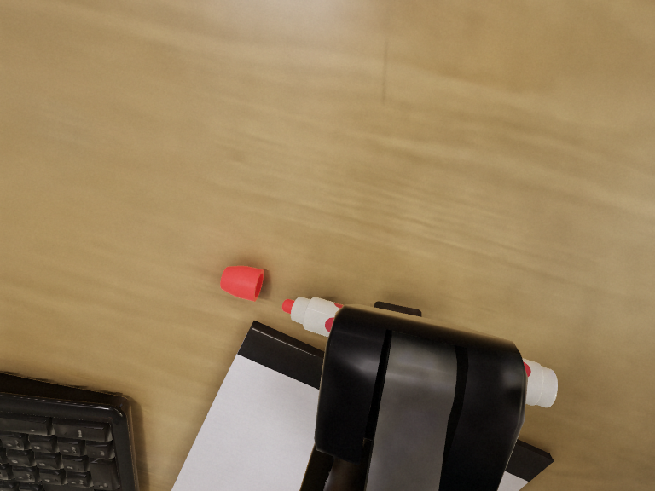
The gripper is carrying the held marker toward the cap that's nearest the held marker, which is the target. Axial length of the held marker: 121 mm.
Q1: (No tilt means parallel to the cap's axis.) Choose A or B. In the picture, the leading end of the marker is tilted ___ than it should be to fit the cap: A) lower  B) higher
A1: B
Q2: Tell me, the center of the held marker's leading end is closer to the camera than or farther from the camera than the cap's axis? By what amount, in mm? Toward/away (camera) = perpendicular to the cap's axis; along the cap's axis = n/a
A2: Hard to tell from this view: probably between 8.0 mm closer and 5.0 mm farther. A closer look or another angle would help.
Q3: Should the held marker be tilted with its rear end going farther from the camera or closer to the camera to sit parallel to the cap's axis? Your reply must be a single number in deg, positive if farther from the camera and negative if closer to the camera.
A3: 17.6
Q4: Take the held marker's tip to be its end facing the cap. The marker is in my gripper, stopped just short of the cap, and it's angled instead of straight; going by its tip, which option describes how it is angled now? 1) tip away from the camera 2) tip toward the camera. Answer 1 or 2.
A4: 1
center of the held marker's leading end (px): (283, 304)
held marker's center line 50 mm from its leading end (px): (377, 334)
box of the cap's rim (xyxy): [254, 273, 262, 297]
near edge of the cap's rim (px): (256, 284)
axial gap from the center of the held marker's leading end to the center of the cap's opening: 15.7 mm
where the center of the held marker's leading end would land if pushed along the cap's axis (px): (254, 297)
